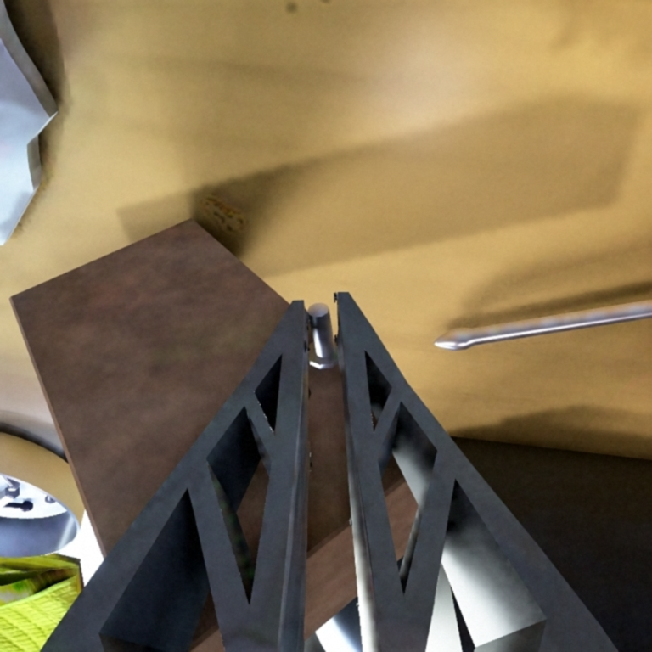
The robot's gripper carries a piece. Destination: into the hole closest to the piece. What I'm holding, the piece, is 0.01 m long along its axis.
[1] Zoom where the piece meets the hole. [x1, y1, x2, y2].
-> [220, 210, 520, 510]
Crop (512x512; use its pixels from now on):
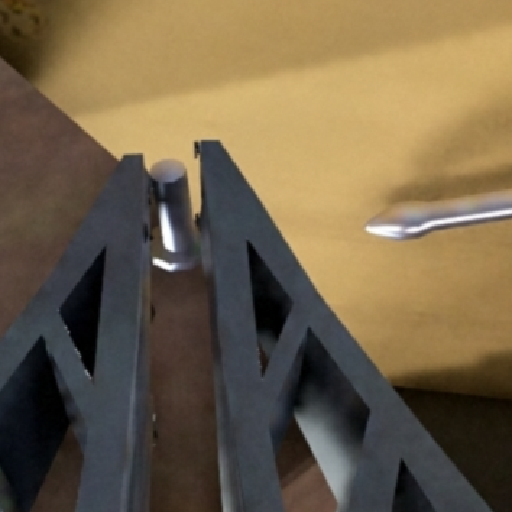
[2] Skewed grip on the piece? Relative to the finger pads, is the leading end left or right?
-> Right
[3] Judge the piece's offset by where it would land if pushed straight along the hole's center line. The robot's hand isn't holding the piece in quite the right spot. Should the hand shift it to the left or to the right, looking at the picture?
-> It should shift it to the left.
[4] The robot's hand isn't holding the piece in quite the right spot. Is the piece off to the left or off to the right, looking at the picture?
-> It's off to the right.
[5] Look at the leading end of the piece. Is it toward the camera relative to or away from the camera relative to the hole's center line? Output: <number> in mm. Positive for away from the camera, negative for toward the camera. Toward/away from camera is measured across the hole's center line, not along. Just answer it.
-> -8.4
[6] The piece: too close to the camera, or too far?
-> Too close
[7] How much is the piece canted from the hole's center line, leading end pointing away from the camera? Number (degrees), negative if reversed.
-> 1
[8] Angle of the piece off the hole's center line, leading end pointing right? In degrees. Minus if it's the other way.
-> 0
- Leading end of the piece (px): [182, 254]
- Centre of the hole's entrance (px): [125, 315]
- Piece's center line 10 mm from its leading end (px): [166, 164]
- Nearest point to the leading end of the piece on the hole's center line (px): [95, 205]
